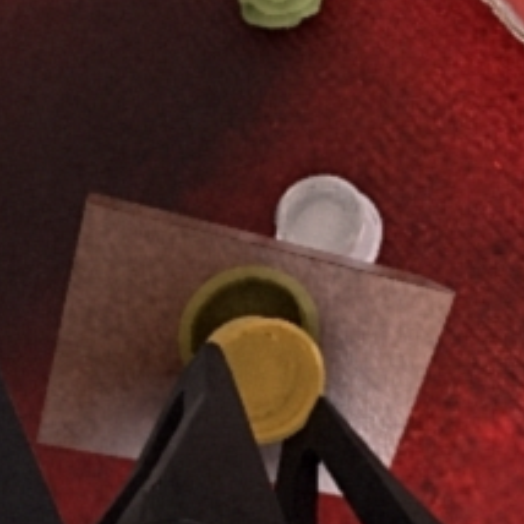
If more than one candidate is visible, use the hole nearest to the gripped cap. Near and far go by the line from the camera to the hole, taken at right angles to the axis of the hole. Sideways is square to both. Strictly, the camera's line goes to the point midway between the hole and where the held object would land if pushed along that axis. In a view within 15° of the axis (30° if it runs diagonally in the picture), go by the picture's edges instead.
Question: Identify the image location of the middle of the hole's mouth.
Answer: (249, 336)
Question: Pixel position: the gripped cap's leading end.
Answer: (248, 371)
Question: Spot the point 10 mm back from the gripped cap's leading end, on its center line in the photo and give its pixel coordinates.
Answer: (261, 379)
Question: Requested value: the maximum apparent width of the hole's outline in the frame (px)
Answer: 120 px
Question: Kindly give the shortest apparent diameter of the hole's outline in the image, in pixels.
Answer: 112 px
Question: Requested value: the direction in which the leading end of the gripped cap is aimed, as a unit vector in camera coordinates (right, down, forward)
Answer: [-0.25, -0.19, 0.95]
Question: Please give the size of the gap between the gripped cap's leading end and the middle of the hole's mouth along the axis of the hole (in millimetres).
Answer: 5.3 mm
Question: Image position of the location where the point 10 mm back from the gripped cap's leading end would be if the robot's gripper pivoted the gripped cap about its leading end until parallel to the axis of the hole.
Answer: (256, 385)
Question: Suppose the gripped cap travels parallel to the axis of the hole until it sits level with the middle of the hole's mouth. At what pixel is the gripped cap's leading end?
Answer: (245, 364)
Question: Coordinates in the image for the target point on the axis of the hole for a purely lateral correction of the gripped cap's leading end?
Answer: (253, 342)
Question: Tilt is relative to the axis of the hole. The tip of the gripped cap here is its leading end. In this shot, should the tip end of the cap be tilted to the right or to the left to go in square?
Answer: It should be tilted to the right.
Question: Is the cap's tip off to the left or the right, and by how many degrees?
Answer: The left, 10°
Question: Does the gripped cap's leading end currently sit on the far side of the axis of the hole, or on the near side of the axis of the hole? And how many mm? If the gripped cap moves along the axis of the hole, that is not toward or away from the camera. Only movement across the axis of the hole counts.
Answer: far side, 6.5 mm
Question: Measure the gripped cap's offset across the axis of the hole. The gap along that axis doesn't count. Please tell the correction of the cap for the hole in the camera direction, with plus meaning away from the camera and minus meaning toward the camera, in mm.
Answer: -6.5 mm
